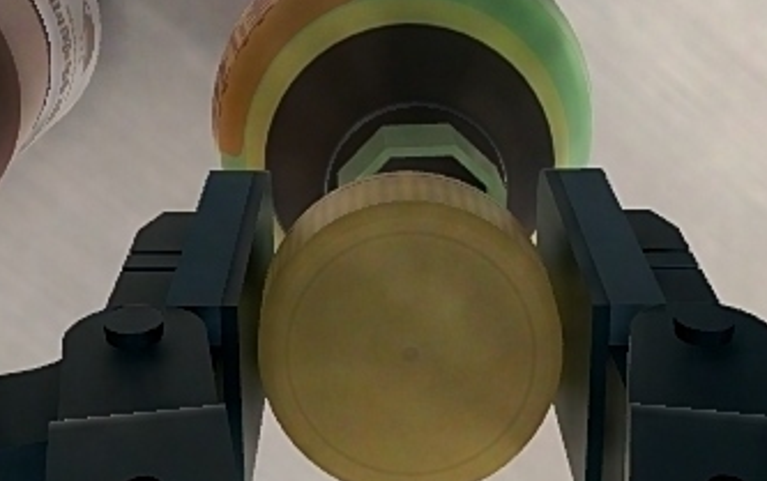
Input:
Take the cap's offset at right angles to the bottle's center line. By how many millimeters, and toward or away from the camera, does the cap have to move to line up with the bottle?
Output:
8.0 mm away from the camera.
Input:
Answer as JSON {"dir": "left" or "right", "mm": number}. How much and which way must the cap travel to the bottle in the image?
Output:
{"dir": "right", "mm": 3.9}
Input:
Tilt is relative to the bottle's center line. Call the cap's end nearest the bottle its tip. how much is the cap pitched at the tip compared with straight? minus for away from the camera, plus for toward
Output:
-7.5°
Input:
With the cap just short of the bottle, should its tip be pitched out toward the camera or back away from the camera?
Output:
Out toward the camera
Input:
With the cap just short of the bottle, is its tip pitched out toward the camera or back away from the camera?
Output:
Back away from the camera
